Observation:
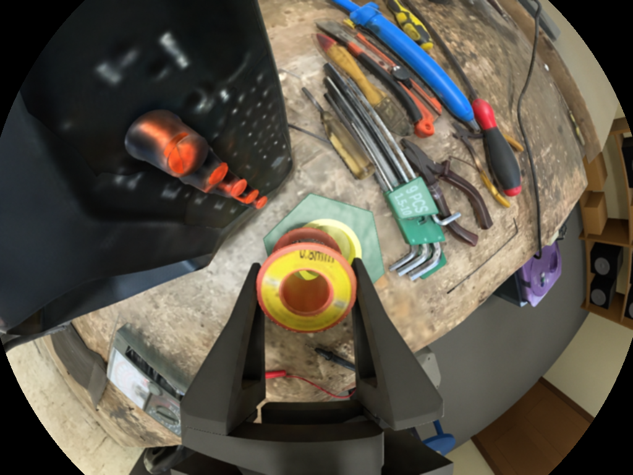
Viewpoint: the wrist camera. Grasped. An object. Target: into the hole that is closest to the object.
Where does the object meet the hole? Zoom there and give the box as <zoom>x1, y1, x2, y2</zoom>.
<zoom>240, 150, 410, 320</zoom>
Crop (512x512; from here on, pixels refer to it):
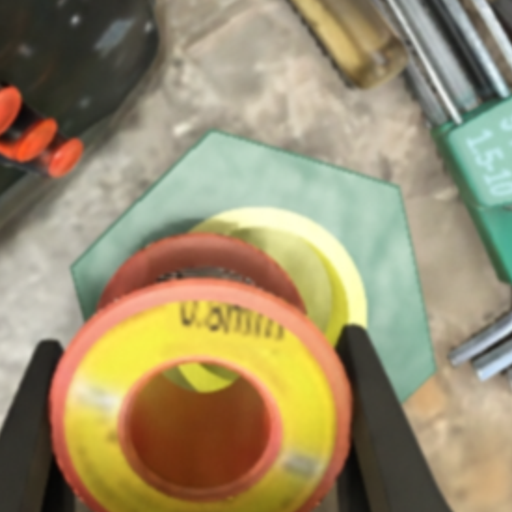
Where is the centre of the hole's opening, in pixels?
[258, 322]
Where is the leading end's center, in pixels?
[202, 342]
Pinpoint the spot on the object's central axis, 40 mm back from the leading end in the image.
[196, 420]
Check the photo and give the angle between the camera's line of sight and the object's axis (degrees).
18°
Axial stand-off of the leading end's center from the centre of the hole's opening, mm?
Unclear when looking along the axis: probably 26 to 44 mm. A side view would settle it.
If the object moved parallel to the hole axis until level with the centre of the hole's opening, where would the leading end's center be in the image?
[204, 317]
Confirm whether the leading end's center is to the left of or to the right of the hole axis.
left
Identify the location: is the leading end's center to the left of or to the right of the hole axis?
left
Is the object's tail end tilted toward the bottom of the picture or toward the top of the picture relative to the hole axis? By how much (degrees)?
down, 6°
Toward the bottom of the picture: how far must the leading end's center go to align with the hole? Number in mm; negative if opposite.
1.3
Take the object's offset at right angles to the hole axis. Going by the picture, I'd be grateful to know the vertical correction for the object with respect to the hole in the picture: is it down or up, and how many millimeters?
Down, 1.3 mm
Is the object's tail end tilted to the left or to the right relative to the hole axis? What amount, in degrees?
0°
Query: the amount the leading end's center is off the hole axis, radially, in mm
13.9 mm
